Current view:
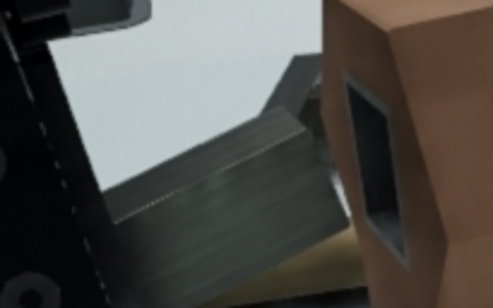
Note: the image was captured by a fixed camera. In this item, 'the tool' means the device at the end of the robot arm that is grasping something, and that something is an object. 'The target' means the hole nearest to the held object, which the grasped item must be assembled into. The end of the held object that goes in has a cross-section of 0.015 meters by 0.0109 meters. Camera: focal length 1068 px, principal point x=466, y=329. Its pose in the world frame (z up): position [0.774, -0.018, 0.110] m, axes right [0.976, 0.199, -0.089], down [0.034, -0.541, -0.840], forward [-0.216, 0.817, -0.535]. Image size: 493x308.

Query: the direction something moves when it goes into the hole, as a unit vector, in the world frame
[0.81, 0.58, 0.00]
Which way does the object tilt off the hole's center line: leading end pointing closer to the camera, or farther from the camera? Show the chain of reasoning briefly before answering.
If it were straight, the object would be seen about 78° from end-on
It's seen about 83° from end-on
Its back end leans 83 - 78 = 5° farther from the camera, so its leading end points closer to the camera
=> Closer
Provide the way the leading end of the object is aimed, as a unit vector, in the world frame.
[0.79, 0.57, 0.23]
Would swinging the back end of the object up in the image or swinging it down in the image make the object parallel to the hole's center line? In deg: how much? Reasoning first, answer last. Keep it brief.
Leading end at x=318, y=164
20 mm back along its center line: x=180, y=233
If it were straight, that would be at x=167, y=202
The difference has a component of 33.4 px down in the image
At about 7.98 px/mm, that's 33.4 / 7.98 = 4.2 mm
Its back end leans asin(4.2 / 20) = 12° that way, so its leading end points up in the image
=> Up, 12°
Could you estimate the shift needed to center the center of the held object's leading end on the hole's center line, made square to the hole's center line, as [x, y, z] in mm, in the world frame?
[4.9, -6.9, 1.0]
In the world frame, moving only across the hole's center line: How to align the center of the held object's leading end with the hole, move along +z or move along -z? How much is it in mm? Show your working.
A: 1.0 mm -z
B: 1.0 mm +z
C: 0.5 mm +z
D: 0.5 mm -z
Move down in the image ≈ 2.5 mm, along [0.23, -0.33, -0.92]
Move farther from the camera ≈ -8.2 mm, along [-0.53, 0.75, -0.40]
z: 2.5 × -0.92 + -8.2 × -0.4 = 1.0 mm
=> B
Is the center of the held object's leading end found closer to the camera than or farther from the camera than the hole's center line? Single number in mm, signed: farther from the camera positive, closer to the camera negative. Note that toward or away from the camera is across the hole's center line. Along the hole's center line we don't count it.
8.2
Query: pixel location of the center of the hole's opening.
x=375, y=170
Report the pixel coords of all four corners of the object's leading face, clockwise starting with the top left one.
x=285, y=102, x=308, y=127, x=352, y=226, x=327, y=197
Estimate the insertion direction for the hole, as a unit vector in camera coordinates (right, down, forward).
[0.91, -0.29, 0.30]
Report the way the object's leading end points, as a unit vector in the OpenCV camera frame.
[0.86, -0.47, 0.17]
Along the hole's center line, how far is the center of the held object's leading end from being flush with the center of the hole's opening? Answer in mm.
5.1 mm
